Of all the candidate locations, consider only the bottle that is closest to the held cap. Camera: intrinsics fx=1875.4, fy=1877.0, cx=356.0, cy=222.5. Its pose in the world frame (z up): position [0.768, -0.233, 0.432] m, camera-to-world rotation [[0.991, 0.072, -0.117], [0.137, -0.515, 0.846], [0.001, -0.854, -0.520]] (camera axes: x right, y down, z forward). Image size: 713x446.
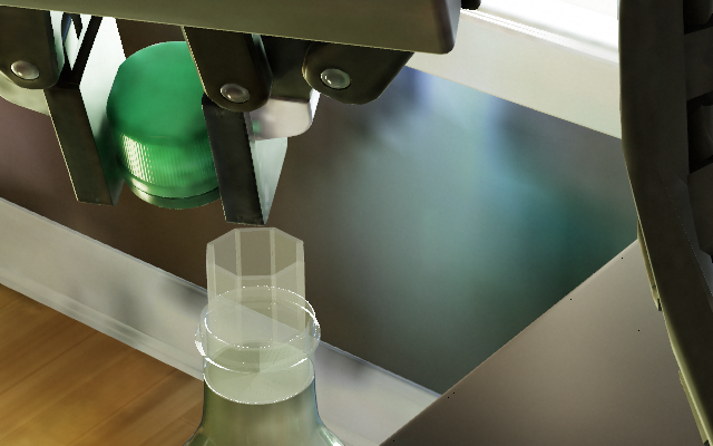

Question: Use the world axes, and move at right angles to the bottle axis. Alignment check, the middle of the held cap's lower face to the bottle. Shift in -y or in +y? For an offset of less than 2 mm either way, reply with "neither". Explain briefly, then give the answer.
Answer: Move right ≈ 13.1 mm, along [0.98, 0.22, 0.00]
Move away from the camera ≈ 0.2 mm, along [-0.22, 0.98, 0.00]
y: 13.1 × 0.22 + 0.2 × 0.98 = 3.1 mm
=> +y
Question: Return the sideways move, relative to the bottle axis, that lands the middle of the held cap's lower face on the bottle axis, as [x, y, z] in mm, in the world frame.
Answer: [12.7, 3.0, 0.0]
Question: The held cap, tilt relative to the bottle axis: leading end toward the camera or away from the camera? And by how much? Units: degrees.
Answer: 22 deg away
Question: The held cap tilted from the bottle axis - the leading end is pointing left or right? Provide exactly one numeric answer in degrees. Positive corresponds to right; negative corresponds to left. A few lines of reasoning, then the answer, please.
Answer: Leading end at (185, 158)
20 mm back along its center line: (171, 91)
If it were straight, that would be at (180, 66)
The difference has a component of 9.0 px left
At about 5.33 px/mm, that's 9.0 / 5.33 = 1.7 mm
Its top leans asin(1.7 / 20) = 5° that way, so its leading end points right
=> 5
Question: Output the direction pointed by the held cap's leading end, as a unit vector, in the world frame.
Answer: [0.00, 0.38, -0.93]
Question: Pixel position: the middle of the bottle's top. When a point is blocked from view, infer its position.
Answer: (255, 253)
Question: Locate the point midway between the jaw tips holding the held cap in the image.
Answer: (183, 176)
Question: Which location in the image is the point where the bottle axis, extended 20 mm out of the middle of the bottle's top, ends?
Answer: (252, 166)
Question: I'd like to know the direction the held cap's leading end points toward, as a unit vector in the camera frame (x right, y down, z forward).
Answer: [0.05, 0.60, 0.80]
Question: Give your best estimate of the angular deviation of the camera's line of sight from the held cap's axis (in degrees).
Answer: 39
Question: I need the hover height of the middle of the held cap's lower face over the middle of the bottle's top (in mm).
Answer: 22.7
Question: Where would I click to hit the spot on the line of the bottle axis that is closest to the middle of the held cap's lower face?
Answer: (252, 154)
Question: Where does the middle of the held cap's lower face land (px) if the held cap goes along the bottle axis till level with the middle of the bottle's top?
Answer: (190, 256)
